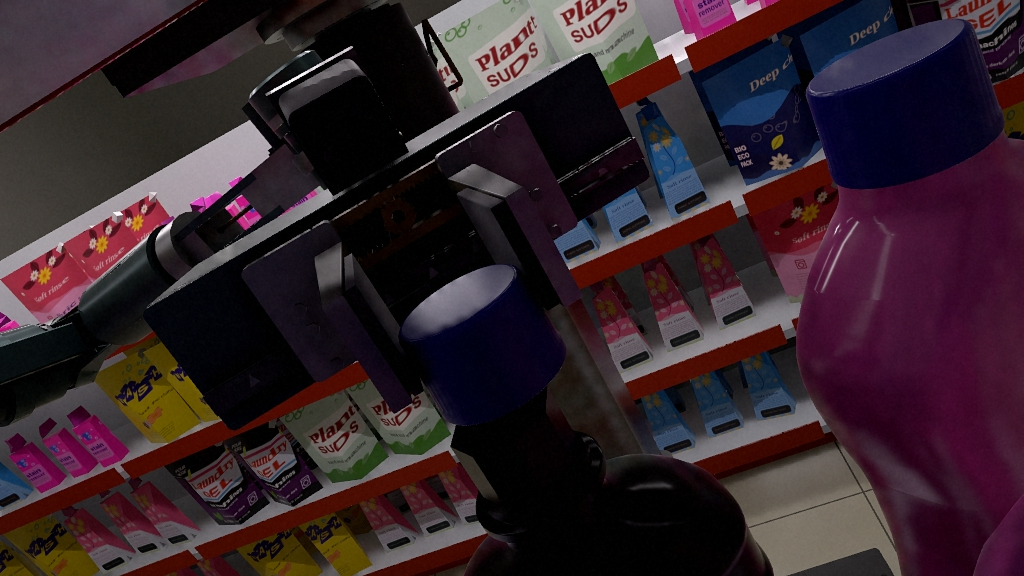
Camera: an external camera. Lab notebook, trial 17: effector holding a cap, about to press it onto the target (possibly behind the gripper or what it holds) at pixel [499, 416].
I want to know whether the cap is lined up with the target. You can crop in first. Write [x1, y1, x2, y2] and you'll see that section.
[390, 230, 670, 510]
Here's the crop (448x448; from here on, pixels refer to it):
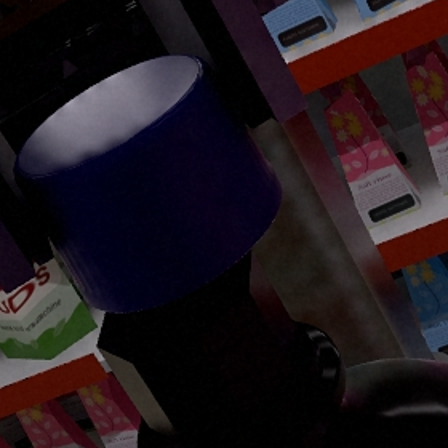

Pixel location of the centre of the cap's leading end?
[181, 235]

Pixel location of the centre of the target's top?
[174, 298]

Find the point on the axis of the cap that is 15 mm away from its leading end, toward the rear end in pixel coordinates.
[122, 139]

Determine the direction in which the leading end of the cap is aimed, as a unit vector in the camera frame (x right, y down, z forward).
[0.46, 0.82, 0.34]

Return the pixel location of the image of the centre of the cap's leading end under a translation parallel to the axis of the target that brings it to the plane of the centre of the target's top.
[206, 279]

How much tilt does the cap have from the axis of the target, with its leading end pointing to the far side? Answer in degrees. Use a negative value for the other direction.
-1

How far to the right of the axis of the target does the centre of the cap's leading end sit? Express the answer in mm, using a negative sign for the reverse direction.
4.8

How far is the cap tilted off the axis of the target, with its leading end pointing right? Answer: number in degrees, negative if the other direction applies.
0
